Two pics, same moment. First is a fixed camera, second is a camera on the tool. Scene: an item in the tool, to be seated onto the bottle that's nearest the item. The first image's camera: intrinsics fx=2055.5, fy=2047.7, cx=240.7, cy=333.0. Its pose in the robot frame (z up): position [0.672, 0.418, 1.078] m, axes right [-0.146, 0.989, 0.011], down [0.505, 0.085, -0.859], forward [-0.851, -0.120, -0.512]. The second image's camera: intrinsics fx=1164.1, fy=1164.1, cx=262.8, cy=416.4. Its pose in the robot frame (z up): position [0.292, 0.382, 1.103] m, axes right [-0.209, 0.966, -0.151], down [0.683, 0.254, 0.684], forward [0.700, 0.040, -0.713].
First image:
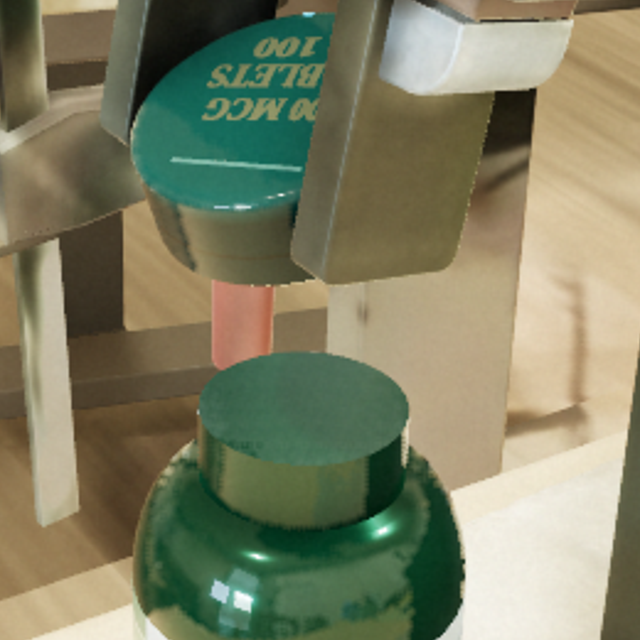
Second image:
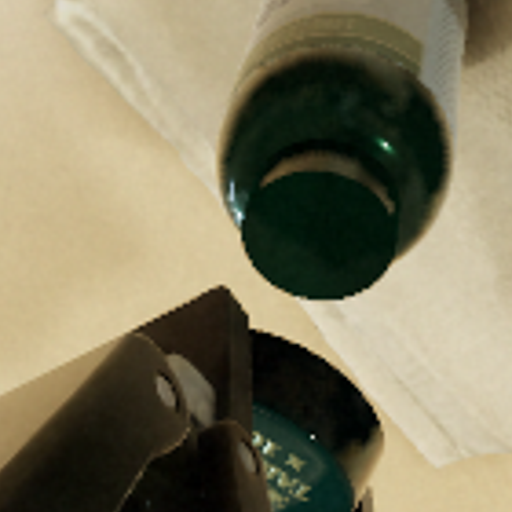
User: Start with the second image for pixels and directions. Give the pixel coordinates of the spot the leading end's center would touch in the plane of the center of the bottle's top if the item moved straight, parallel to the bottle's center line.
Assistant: [307, 270]

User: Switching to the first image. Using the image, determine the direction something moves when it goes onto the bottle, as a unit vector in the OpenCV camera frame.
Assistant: [-0.01, 0.86, 0.51]

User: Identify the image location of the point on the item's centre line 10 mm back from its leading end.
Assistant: [284, 125]

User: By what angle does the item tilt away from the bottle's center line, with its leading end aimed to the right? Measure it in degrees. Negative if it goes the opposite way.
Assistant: 16

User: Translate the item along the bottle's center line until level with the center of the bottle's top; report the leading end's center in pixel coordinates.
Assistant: [296, 436]

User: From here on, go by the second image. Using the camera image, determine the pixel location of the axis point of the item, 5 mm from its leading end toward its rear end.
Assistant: [267, 427]

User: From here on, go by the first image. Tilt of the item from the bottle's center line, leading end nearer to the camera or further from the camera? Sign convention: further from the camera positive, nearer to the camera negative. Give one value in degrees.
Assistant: 12

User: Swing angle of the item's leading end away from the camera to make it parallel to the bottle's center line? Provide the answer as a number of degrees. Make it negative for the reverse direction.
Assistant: -12

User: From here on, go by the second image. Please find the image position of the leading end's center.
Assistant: [279, 406]

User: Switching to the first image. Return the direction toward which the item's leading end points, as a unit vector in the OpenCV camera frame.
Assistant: [0.27, 0.71, 0.65]

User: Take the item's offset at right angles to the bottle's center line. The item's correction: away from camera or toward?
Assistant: Away from the camera.

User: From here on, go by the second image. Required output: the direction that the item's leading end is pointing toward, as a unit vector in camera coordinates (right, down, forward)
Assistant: [0.43, -0.74, 0.52]

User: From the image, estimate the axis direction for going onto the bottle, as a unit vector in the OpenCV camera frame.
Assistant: [0.15, -0.68, 0.71]

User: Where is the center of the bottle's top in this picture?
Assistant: [317, 238]

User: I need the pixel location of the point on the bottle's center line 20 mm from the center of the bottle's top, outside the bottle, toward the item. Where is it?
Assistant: [305, 302]

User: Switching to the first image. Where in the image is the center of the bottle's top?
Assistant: [303, 405]

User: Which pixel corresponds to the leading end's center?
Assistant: [303, 185]
